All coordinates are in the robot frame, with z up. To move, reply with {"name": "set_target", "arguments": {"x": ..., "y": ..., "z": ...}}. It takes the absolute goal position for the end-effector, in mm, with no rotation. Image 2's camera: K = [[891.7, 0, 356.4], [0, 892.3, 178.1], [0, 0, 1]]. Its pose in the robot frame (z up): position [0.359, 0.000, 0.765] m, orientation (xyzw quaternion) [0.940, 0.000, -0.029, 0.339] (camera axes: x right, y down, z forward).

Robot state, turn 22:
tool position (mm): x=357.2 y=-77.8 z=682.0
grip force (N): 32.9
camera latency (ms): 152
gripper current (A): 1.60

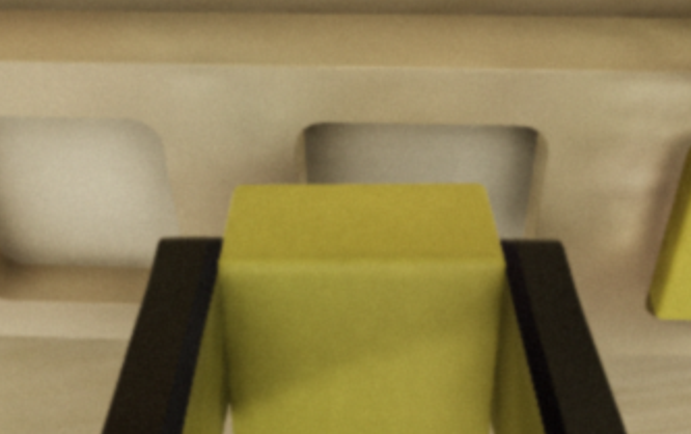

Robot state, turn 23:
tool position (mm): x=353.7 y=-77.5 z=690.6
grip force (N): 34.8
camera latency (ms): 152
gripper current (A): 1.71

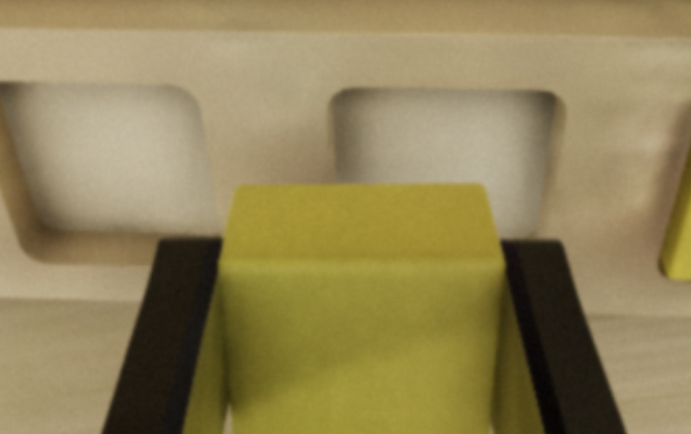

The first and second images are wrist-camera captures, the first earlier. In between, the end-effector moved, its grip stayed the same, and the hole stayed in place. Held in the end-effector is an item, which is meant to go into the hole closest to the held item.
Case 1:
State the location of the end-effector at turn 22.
x=357.2 y=-77.8 z=682.0
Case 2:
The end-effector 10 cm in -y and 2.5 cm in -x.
{"name": "set_target", "arguments": {"x": 328.7, "y": -177.5, "z": 690.6}}
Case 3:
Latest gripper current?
1.71 A
